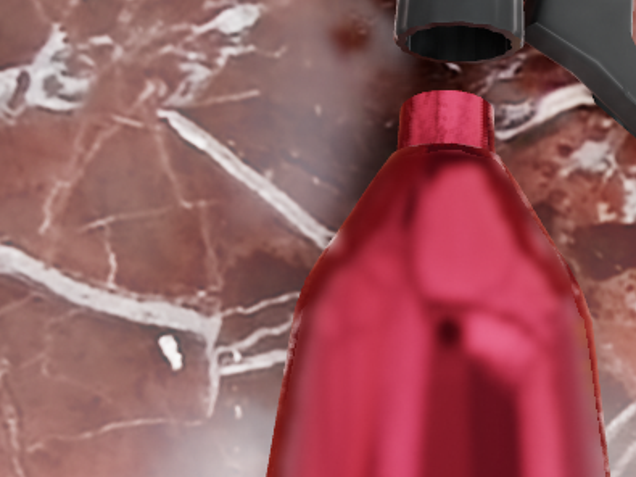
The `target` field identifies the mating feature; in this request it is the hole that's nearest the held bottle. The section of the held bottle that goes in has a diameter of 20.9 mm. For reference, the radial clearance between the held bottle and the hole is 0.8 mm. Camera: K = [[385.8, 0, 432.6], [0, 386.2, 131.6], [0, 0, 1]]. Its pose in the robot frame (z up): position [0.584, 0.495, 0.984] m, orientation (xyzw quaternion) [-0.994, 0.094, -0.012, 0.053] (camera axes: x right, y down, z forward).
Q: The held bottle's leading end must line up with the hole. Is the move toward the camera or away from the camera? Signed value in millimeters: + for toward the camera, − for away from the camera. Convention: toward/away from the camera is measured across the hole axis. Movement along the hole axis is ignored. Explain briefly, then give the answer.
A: Leading end at (446, 114), hole at (458, 45)
Gap along the axis ≈ 14.0 mm
Pushed straight in, it lands at (449, 53)
Its miss has a component of 8.0 px away from the camera
Scale that way ≈ 1.45 px/mm
Offset = 8.0 / 1.45 = 5.5 mm
So: 5.5
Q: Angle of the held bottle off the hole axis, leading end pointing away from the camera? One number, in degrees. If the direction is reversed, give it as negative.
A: 18
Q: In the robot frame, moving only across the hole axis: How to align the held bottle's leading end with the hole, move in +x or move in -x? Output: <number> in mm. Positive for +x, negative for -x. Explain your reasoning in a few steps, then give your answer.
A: Move right ≈ 1.9 mm, along [0.97, -0.23, 0.05]
Move away from the camera ≈ -5.5 mm, along [0.05, -0.01, -1.00]
x: 1.9 × 0.97 + -5.5 × 0.05 = 1.6 mm
So: 1.6
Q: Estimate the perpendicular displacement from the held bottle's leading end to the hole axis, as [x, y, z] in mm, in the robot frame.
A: [1.5, -0.4, 5.6]
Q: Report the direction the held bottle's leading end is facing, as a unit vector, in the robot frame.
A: [0.22, 0.92, -0.31]
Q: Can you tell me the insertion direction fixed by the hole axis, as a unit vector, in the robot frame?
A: [0.23, 0.97, 0.00]
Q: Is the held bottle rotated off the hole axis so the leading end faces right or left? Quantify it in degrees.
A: Left, 1°
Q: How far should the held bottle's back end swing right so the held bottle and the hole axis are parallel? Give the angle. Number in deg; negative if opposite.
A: -1
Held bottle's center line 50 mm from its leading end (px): (440, 373)
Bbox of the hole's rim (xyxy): [405, 25, 512, 61]
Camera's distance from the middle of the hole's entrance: 8.5 cm
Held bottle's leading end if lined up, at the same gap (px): (455, 110)
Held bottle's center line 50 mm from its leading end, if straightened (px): (437, 347)
